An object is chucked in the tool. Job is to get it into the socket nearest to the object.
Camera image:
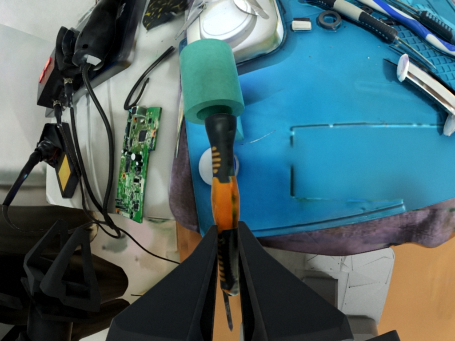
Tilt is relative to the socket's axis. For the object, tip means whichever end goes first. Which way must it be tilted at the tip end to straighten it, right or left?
left
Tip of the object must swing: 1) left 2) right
1
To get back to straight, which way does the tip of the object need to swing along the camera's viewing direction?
Away from the camera
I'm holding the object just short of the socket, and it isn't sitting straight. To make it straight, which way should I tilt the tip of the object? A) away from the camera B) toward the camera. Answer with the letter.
A
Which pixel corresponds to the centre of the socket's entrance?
(214, 113)
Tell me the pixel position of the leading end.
(220, 115)
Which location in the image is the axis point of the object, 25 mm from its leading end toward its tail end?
(223, 160)
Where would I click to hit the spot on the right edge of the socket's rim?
(233, 110)
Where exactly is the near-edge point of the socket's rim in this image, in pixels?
(213, 105)
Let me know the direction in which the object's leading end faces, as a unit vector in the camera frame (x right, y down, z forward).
[-0.06, -1.00, 0.04]
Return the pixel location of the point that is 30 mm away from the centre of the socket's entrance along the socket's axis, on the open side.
(222, 165)
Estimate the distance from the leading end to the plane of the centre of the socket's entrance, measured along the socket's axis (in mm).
2.7
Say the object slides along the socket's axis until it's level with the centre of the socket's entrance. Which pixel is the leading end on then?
(219, 111)
